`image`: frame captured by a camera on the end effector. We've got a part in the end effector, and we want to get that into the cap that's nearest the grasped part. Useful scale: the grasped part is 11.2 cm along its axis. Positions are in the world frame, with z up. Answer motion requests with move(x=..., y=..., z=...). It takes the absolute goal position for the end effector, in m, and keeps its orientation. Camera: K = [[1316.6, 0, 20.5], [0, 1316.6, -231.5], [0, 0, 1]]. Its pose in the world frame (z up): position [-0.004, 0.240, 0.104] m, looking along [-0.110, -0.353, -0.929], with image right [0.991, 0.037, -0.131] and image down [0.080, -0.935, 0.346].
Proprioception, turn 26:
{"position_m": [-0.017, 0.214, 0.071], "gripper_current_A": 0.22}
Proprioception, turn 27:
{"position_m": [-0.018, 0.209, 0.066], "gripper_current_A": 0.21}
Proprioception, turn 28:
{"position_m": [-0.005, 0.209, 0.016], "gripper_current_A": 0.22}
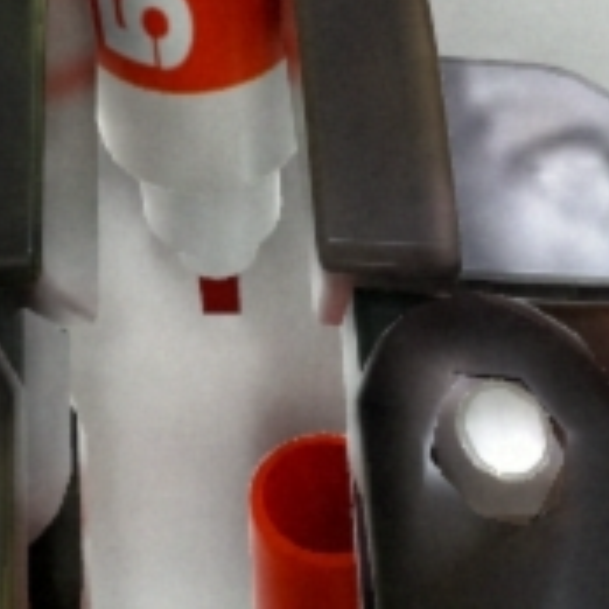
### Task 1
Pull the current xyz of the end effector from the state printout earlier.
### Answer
[-0.005, 0.209, 0.016]

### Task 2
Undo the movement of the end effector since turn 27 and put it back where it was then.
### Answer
move(x=-0.018, y=0.209, z=0.066)

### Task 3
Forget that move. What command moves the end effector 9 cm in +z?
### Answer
move(x=-0.005, y=0.209, z=0.106)

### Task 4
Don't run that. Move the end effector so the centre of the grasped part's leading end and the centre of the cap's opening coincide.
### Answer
move(x=0.007, y=0.185, z=0.013)
